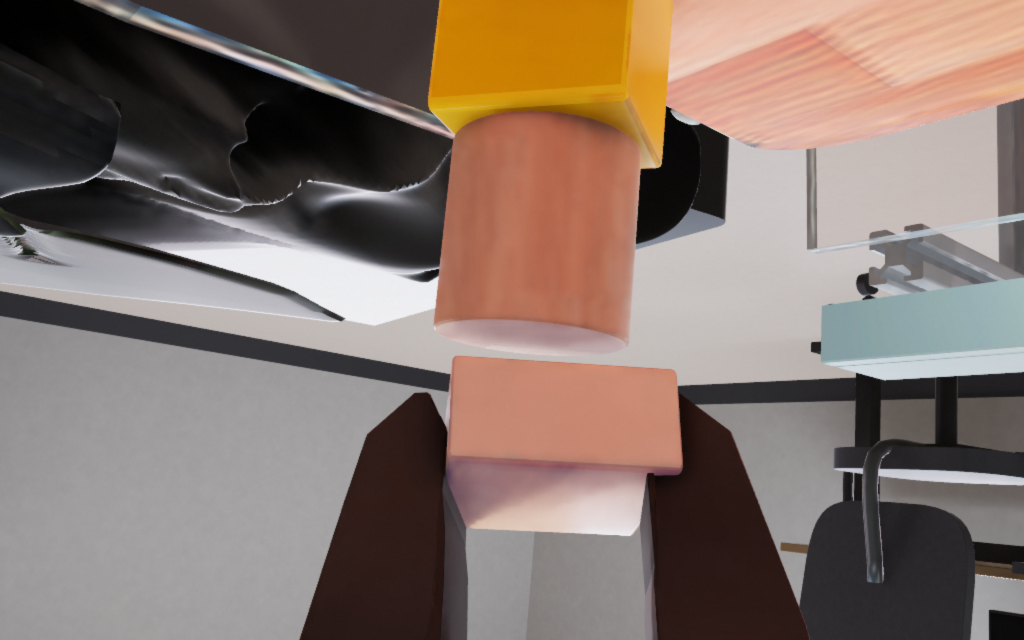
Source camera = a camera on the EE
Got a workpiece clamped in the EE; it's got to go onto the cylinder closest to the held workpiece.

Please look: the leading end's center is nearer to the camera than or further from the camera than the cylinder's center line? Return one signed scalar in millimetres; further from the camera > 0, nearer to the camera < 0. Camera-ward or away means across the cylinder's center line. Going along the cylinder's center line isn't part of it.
-0.6

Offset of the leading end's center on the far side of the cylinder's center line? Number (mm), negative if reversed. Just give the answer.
-0.6

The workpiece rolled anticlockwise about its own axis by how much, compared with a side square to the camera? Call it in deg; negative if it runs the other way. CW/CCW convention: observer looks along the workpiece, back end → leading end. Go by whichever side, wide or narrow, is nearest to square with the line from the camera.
-8

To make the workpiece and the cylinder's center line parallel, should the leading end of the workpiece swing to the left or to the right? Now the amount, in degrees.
Right, 4°

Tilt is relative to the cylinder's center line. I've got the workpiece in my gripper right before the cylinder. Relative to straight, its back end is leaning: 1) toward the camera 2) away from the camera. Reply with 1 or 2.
1

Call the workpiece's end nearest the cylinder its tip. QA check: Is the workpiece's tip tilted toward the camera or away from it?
The tip is tilted 19° away from the camera.

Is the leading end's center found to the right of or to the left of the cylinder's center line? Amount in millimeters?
Right, 3.6 mm

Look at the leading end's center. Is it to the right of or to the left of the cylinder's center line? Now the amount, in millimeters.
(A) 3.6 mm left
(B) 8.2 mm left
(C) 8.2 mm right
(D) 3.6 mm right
D

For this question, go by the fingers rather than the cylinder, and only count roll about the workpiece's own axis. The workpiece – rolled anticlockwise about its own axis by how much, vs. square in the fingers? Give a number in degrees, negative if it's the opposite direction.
-11
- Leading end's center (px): (549, 405)
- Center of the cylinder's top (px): (530, 339)
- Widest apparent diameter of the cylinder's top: 197 px
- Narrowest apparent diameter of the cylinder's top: 33 px
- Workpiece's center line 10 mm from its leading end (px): (550, 470)
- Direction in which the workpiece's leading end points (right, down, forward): [0.02, -0.87, 0.50]
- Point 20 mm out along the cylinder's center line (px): (518, 476)
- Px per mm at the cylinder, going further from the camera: 1.1
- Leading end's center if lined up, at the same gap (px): (525, 403)
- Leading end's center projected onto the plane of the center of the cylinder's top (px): (555, 341)
